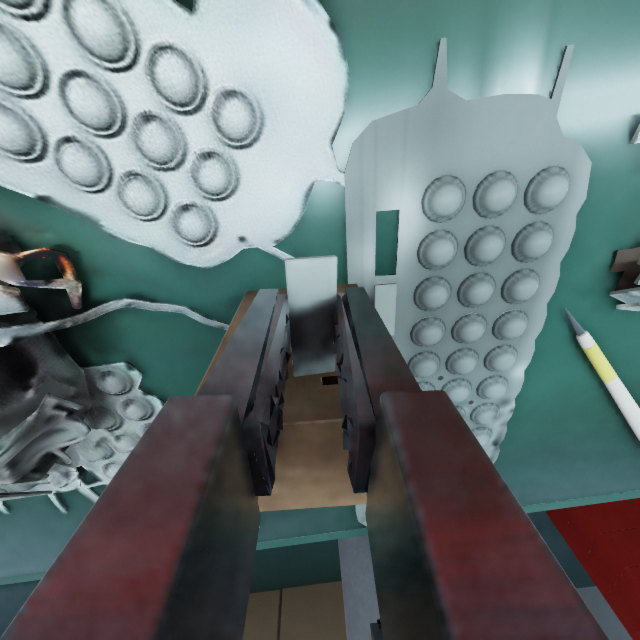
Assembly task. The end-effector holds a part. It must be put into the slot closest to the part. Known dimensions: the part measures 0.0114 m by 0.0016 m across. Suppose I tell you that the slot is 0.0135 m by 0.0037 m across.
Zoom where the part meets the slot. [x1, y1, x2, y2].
[230, 240, 440, 450]
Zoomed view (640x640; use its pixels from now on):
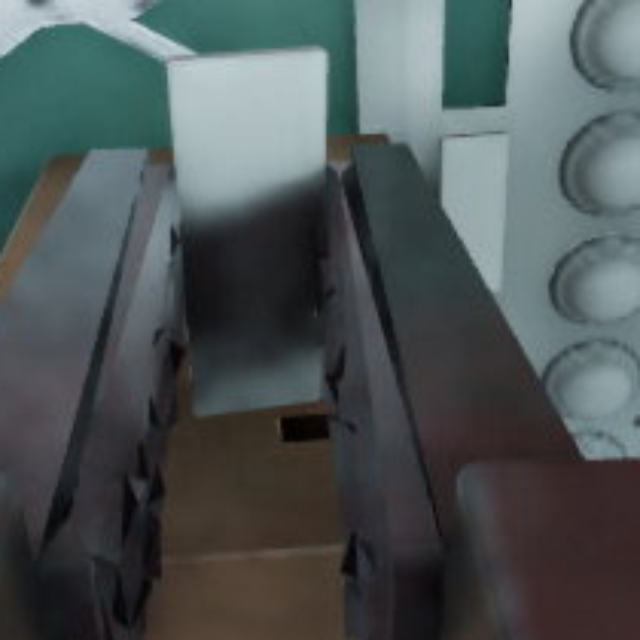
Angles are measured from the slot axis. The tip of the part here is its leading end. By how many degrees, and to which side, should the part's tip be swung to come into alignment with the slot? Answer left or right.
3.1 degrees, right
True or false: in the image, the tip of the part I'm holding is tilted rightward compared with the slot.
False
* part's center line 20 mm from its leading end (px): (251, 204)
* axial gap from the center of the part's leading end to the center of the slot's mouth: 5.9 mm
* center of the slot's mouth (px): (347, 424)
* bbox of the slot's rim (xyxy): [276, 407, 421, 443]
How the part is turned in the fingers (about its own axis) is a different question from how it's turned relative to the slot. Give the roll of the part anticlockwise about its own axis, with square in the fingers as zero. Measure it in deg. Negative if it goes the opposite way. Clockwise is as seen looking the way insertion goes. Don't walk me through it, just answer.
+9.7
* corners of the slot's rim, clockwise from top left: (276, 417), (414, 407), (421, 432), (277, 443)
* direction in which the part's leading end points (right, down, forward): [0.01, 0.87, 0.50]
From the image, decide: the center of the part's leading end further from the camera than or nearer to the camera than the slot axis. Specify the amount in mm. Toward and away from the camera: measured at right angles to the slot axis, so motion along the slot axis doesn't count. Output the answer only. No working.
nearer, 3.5 mm
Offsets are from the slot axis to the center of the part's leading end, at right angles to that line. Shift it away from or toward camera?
Away
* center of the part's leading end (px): (257, 404)
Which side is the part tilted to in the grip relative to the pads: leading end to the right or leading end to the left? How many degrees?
right, 0.1°
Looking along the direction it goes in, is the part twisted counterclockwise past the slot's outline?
Yes.
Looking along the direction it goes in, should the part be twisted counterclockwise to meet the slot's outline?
No.
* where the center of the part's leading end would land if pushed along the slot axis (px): (262, 455)
